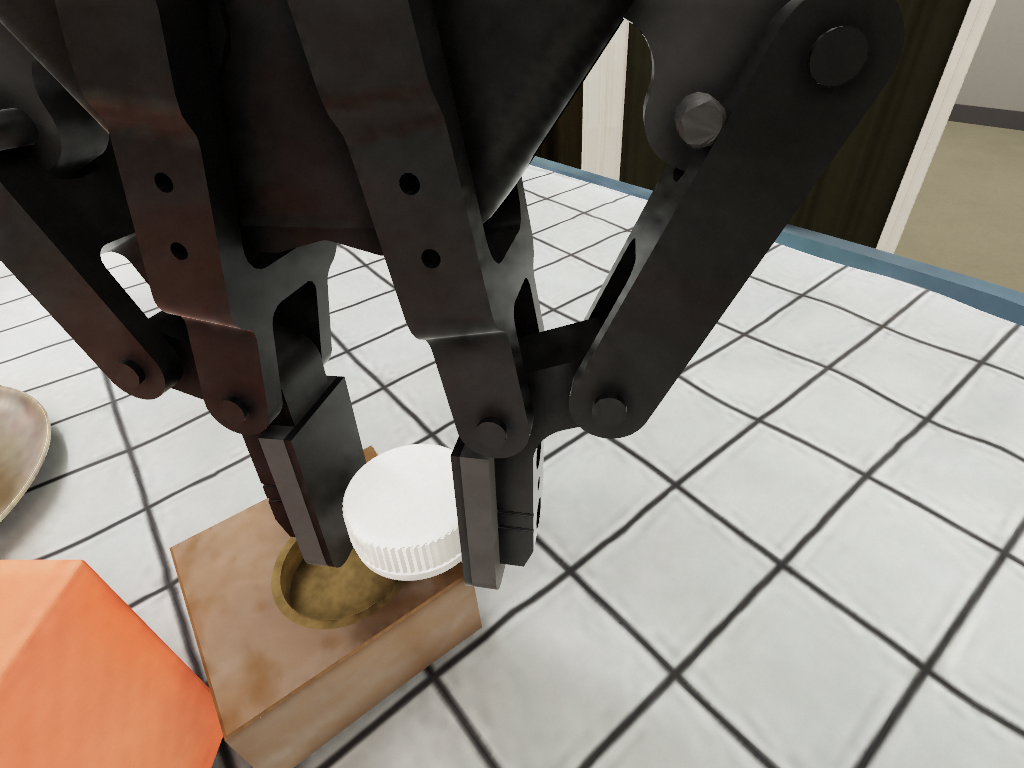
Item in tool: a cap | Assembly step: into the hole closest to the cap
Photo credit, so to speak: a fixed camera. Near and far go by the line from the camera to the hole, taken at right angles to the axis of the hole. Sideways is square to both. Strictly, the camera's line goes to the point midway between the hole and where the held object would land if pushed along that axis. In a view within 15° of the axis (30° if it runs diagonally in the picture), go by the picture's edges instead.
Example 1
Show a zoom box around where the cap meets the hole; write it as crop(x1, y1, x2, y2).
crop(190, 278, 680, 768)
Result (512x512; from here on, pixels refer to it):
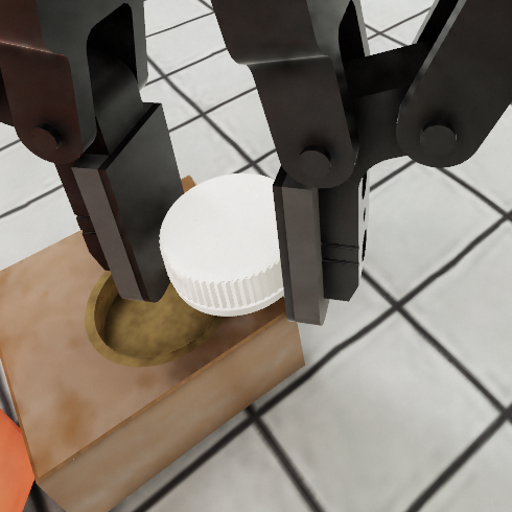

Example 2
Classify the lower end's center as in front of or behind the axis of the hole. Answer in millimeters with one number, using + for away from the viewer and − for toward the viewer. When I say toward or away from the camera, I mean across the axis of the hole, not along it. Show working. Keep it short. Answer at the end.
Lower end at [239, 257], hole at [161, 294]
Gap along the axis ≈ 14.8 mm
Pushed straight in, it lands at [249, 295]
Its miss has a component of 36.4 px toward the viewer
Scale that way ≈ 3.5 px/mm
Offset = 36.4 / 3.5 = 10.4 mm
Final answer: -10.4

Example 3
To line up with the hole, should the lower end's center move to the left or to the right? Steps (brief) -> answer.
Lower end at [239, 257], hole at [161, 294]
Gap along the axis ≈ 14.8 mm
Pushed straight in, it lands at [249, 295]
Its miss has a component of 83.0 px to the right
Scale that way ≈ 4.47 px/mm
Offset = 83.0 / 4.47 = 18.6 mm
Final answer: left
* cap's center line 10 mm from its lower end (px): [232, 226]
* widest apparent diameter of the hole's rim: 141 px
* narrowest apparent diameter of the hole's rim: 103 px
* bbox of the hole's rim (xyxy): [94, 242, 226, 357]
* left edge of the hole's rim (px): [94, 323]
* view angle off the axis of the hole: 38°
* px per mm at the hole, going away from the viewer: 3.4
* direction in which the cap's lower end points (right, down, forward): [0.05, 0.79, 0.61]
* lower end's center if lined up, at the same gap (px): [144, 256]
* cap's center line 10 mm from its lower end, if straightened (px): [231, 227]
